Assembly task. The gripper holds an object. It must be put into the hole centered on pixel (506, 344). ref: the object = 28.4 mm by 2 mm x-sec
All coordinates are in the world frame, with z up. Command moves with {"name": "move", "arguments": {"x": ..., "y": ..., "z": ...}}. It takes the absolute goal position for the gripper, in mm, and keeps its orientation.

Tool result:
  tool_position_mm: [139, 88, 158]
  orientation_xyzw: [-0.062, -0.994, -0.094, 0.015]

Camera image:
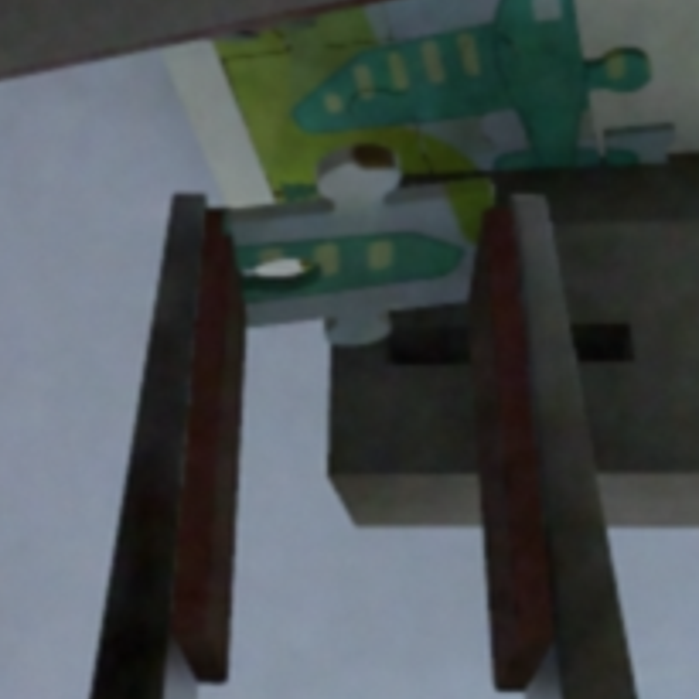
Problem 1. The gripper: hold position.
{"name": "move", "arguments": {"x": 139, "y": 88, "z": 158}}
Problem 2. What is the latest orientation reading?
[-0.062, -0.994, -0.094, 0.015]
